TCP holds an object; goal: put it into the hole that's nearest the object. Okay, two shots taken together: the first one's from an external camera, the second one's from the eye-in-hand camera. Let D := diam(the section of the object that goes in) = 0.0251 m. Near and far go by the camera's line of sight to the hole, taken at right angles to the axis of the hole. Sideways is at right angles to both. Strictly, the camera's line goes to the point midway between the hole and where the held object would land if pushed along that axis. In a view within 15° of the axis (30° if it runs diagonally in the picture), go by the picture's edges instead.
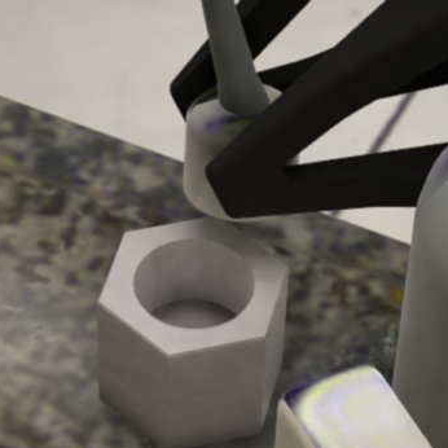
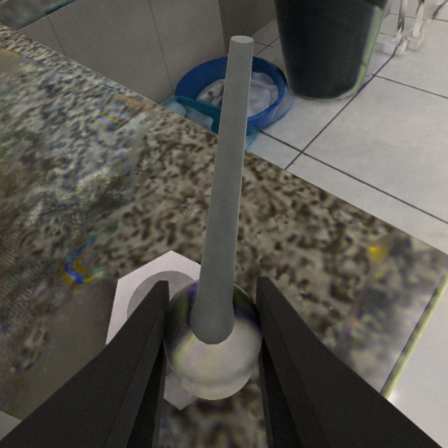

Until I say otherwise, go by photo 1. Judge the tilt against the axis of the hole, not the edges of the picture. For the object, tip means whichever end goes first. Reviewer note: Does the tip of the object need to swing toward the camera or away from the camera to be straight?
The tip needs to swing 9° away from the camera.

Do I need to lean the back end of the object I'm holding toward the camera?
Yes.

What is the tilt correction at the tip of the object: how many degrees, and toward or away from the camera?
9° away from the camera

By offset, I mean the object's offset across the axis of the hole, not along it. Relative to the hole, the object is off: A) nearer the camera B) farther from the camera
B

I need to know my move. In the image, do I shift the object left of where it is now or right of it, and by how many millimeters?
Left of it, 9.3 mm

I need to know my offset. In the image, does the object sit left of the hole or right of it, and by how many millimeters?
Right of it, 9.3 mm
